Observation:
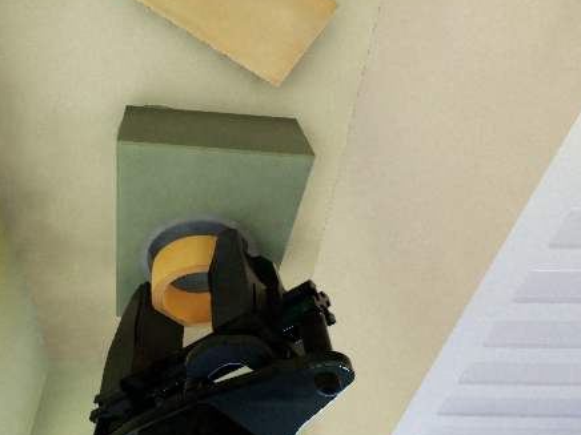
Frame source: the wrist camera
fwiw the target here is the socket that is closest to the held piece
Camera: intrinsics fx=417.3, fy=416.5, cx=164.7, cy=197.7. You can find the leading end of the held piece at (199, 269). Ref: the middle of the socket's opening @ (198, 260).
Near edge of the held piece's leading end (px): (198, 235)
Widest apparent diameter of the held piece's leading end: 95 px
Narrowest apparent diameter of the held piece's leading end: 63 px
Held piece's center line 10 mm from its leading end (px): (201, 288)
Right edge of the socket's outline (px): (251, 259)
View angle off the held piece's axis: 49°
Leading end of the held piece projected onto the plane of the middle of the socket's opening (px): (199, 265)
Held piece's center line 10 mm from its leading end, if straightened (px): (200, 287)

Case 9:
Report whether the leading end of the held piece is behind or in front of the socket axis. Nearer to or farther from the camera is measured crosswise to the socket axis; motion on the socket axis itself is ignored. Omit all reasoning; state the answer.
Behind

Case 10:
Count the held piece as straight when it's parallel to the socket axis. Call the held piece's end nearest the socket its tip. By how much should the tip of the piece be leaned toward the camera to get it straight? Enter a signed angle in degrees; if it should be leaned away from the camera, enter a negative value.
-4°

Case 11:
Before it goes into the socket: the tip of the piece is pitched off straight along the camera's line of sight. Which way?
Toward the lens
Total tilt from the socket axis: 4°
